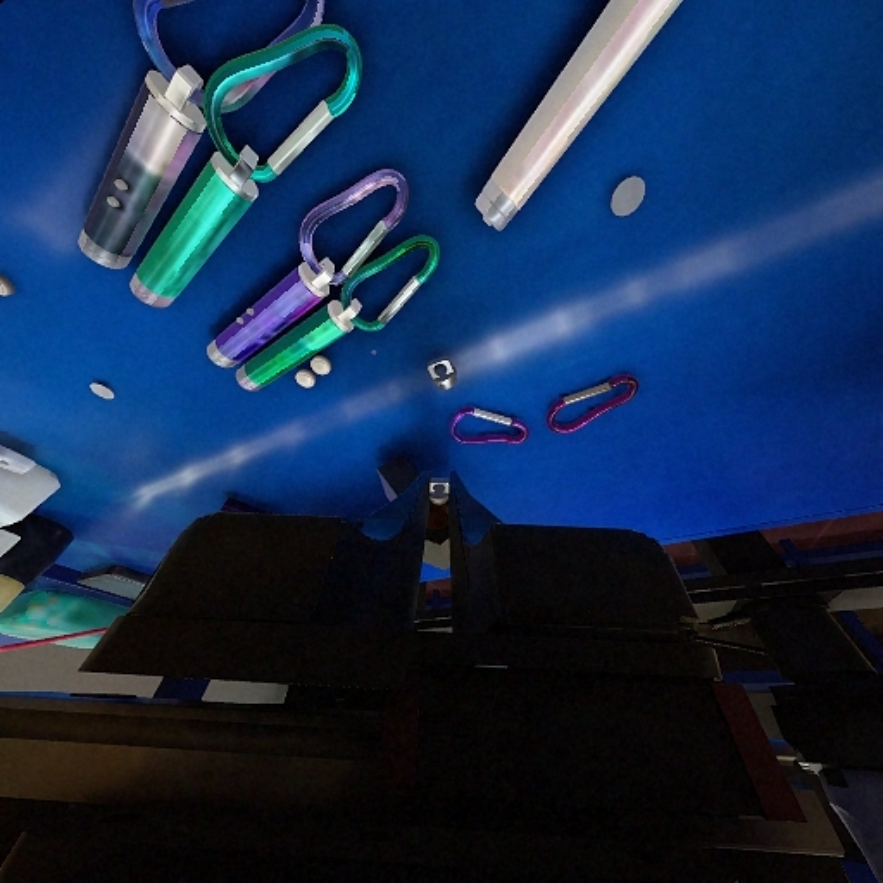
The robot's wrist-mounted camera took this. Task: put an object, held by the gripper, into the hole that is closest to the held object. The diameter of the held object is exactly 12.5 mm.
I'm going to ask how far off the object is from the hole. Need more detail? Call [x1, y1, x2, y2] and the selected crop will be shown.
[350, 440, 530, 620]
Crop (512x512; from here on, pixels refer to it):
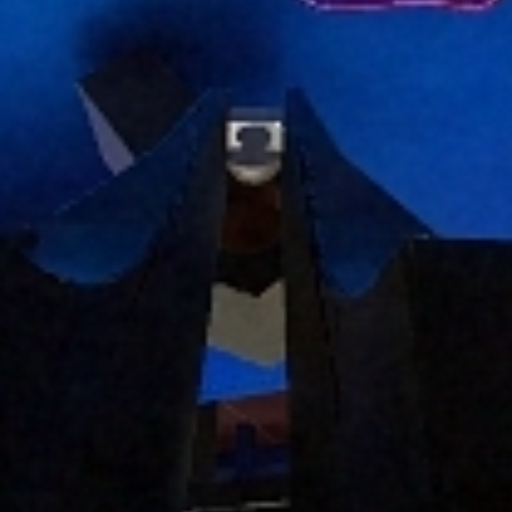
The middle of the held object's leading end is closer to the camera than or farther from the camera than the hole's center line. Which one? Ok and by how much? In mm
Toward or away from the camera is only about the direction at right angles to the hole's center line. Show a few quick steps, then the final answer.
Leading end at (254, 163), hole at (246, 212)
Gap along the axis ≈ 5.2 mm
Pushed straight in, it lands at (256, 178)
Its miss has a component of 31.1 px farther from the camera
Scale that way ≈ 4.5 px/mm
Offset = 31.1 / 4.5 = 6.9 mm
Answer: Farther, 6.9 mm
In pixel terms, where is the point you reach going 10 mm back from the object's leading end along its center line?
(254, 127)
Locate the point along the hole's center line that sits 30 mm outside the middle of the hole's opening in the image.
(229, 113)
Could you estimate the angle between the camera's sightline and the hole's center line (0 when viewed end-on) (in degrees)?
32 degrees
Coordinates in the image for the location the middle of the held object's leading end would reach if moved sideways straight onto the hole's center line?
(243, 196)
